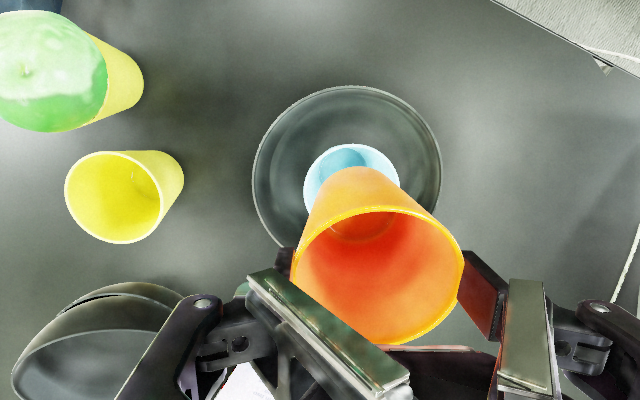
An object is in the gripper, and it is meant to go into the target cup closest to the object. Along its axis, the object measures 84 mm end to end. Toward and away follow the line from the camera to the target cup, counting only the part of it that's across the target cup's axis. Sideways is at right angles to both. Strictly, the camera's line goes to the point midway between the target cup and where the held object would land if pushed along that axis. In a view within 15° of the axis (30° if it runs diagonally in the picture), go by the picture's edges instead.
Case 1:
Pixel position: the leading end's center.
(356, 204)

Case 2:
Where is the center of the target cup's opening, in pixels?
(351, 192)

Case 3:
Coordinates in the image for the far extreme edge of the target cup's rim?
(368, 231)

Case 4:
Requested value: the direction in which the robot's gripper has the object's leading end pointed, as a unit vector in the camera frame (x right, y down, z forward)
[-0.01, -0.42, 0.91]

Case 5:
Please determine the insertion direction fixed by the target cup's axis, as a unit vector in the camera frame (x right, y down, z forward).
[-0.03, -0.28, 0.96]

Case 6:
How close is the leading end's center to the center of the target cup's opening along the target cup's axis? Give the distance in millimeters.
Unclear at this size: probably 46 to 75 mm. A closer look would settle it.

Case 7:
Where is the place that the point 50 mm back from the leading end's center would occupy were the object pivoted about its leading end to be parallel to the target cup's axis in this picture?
(368, 232)

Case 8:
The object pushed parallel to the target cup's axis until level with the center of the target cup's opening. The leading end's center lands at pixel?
(348, 185)

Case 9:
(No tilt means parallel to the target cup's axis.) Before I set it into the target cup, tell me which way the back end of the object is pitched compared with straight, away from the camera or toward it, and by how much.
Away from the camera by 7°

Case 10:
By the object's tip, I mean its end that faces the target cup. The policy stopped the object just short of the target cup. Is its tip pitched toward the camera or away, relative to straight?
Its tip is pitched toward the camera.

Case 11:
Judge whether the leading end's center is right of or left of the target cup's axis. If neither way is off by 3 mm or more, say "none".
none

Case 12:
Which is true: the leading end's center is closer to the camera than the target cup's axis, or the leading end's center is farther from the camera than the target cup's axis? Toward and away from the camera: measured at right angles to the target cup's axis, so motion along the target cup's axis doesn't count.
closer

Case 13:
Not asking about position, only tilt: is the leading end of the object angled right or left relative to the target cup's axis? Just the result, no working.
right

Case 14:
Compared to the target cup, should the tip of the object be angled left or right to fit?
Left.
